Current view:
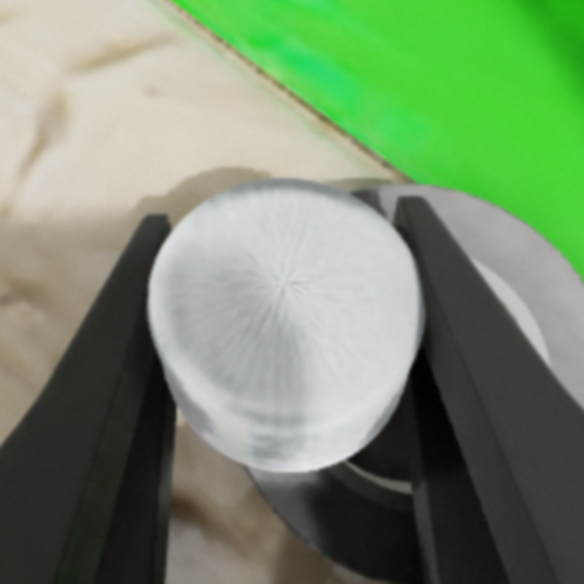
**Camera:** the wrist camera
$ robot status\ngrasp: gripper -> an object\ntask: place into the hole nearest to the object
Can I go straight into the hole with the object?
Not yet. Tilt the object's tail end 19° toward the bottom of the picture, pivoting on its leading end. Shift the object 19.0 mm right and 3.4 mm toward the bottom of the picture. Then push it straight in.
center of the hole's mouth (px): (416, 371)
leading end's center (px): (283, 344)
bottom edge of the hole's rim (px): (426, 495)
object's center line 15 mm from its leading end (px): (283, 295)
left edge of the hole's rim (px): (301, 370)
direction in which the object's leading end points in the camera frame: [0.09, 0.57, 0.82]
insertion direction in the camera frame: [0.08, 0.27, 0.96]

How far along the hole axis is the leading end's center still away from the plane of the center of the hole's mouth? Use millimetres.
Hard to tell when looking along the axis: probably 7 to 18 mm. A side view would help.
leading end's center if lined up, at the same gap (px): (433, 371)
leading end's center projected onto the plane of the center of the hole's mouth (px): (281, 346)
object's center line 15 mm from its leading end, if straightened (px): (285, 339)
